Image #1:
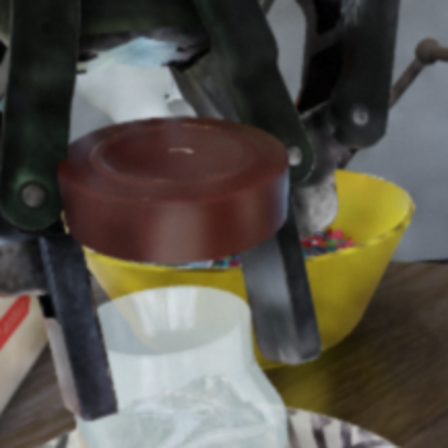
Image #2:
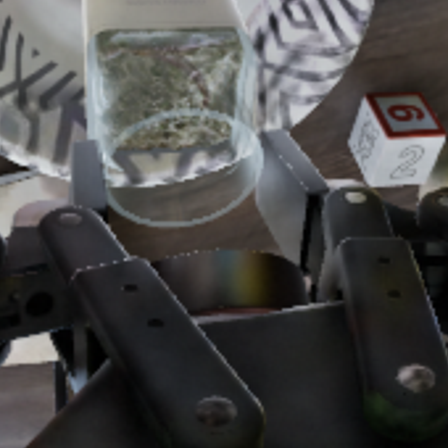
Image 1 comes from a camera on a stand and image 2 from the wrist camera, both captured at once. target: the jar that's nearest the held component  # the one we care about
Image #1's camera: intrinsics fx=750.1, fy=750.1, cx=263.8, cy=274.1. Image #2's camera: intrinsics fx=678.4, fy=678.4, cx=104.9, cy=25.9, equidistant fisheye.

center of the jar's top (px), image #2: [181, 173]
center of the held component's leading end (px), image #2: [202, 298]

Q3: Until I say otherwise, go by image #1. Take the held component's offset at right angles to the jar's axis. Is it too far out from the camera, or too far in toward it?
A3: Too far in toward the camera, 9.6 mm.

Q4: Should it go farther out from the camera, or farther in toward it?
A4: Farther out from the camera, 9.6 mm.
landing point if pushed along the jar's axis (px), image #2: [185, 204]
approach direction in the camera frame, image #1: [0.06, 0.93, 0.37]
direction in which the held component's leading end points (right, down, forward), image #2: [-0.04, -0.67, 0.74]
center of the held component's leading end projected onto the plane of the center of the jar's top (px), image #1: [191, 334]

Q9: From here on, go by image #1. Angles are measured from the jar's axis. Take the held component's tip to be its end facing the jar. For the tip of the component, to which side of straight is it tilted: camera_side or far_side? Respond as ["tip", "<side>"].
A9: ["tip", "far_side"]

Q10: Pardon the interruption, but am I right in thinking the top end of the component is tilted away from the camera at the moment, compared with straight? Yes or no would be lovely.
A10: No
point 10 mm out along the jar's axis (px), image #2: [187, 205]
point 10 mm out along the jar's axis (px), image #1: [160, 278]
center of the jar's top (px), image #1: [165, 319]

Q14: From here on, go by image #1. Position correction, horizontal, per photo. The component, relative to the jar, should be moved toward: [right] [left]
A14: Left

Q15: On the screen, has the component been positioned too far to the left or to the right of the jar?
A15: It has been positioned too far to the right.
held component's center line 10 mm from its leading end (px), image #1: [174, 163]
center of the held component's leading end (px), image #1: [177, 210]
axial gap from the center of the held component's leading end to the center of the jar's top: 27.8 mm
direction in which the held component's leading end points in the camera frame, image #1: [-0.01, 0.86, 0.51]

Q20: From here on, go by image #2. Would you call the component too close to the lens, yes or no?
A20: No

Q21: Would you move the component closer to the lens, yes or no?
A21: Yes
